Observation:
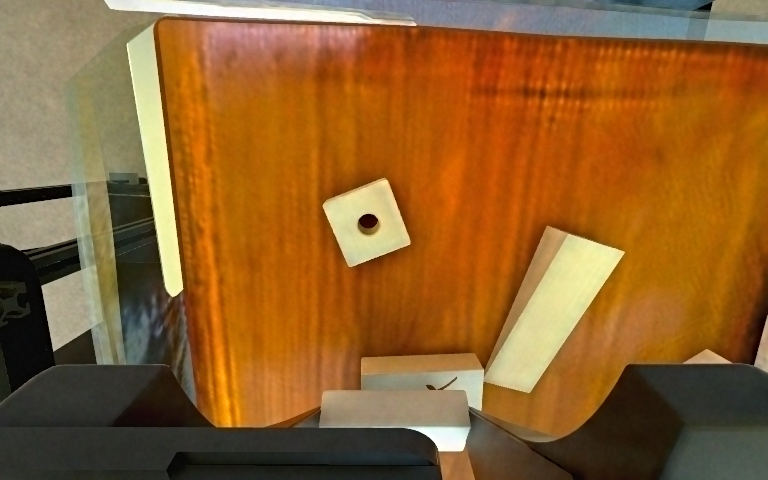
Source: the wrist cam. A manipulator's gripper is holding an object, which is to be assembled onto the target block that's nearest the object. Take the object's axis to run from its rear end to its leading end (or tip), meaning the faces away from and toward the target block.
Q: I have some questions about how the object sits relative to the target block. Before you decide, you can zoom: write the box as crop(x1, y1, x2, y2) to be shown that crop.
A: crop(260, 180, 560, 480)
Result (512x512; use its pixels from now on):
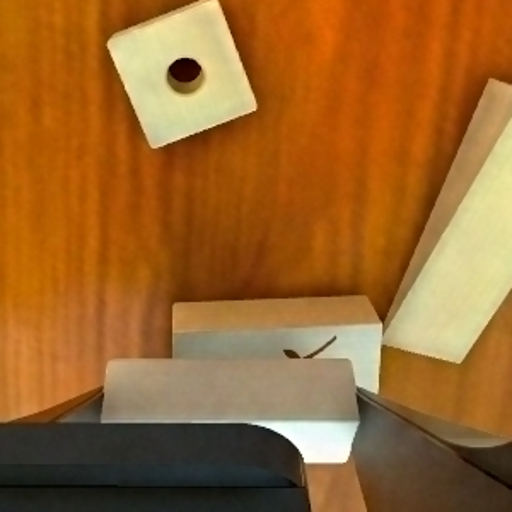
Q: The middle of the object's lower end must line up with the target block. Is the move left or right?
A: Right
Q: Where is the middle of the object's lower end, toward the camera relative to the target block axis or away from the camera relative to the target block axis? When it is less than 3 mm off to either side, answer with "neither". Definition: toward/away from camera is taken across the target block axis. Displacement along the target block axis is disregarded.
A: Toward
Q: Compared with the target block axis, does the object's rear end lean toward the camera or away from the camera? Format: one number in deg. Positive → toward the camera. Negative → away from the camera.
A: -26
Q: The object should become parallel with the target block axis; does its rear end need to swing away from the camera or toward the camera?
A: Toward
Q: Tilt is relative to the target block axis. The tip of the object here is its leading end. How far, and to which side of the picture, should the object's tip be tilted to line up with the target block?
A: 7° to the left
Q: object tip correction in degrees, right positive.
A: -7
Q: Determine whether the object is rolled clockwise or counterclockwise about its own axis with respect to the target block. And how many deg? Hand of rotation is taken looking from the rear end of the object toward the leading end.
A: Counterclockwise, 1°
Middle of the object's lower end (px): (229, 382)
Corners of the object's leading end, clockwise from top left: (106, 357), (352, 356), (338, 404), (121, 405)
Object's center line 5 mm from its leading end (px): (229, 401)
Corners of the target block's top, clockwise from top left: (171, 331), (384, 322), (378, 410), (173, 420)
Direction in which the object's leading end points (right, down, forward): [0.01, -0.65, 0.76]
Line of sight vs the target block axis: 40°
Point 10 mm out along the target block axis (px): (283, 396)
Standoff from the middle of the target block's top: 12 mm
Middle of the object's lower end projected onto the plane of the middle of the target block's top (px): (225, 352)
